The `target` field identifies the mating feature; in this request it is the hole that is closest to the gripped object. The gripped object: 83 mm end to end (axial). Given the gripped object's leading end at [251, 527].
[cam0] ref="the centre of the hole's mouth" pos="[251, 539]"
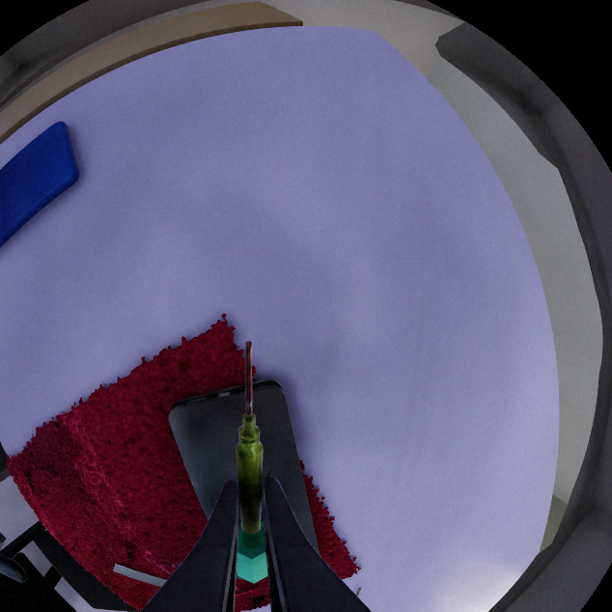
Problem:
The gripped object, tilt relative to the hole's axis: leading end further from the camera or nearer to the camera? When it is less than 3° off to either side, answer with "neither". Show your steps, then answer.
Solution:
Leading end at [251, 527]
50 mm back along its center line: [249, 440]
If it were straight, that would be at [246, 452]
The difference has a component of 12.3 px further from the camera
At about 2.31 px/mm, that's 12.3 / 2.31 = 5.3 mm
Its rear end leans asin(5.3 / 50) = 6° that way, so its leading end points nearer to the camera
Answer: Nearer
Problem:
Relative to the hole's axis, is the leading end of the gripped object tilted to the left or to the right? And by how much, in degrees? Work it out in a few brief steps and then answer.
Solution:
Leading end at [251, 527]
50 mm back along its center line: [249, 440]
If it were straight, that would be at [246, 452]
The difference has a component of 3.5 px to the right
At about 3.23 px/mm, that's 3.5 / 3.23 = 1.1 mm
Its rear end leans asin(1.1 / 50) = 1° that way, so its leading end points to the left
Answer: Left, 1°
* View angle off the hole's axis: 25°
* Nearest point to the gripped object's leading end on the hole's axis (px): [250, 528]
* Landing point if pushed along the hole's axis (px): [251, 538]
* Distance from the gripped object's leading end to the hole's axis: 0.8 mm
